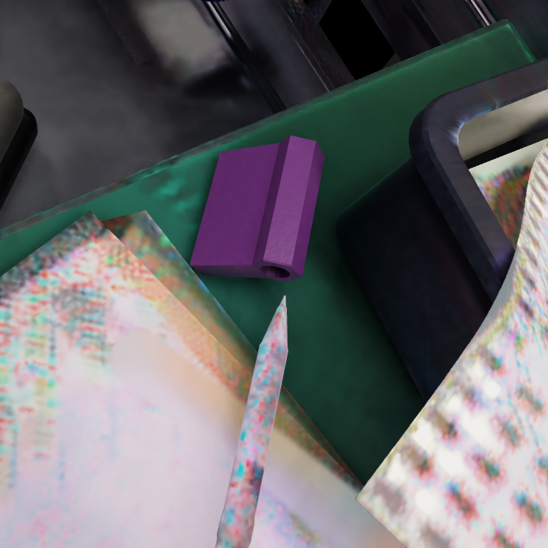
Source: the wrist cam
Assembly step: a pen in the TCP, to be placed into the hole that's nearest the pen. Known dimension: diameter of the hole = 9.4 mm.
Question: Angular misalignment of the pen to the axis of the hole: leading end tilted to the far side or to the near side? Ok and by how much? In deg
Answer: 1 degree to the near side

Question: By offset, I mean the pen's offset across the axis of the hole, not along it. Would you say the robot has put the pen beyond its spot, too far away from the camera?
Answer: No

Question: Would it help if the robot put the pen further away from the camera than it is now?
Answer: Yes

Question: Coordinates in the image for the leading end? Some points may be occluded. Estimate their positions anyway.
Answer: [284, 295]

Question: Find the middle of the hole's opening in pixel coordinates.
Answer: [275, 271]

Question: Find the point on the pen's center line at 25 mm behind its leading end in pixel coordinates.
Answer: [267, 379]

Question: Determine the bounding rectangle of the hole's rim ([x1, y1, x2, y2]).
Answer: [260, 265, 290, 277]

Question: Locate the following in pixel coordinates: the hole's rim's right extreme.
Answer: [290, 275]

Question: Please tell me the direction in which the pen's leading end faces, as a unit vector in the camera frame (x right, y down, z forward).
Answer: [0.20, -0.92, 0.33]

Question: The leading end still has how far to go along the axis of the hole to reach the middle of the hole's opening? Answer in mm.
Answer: 8 mm

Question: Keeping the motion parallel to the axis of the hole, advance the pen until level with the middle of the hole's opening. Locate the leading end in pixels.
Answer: [289, 271]

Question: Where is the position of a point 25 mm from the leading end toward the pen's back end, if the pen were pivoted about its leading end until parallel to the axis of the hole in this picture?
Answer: [268, 379]
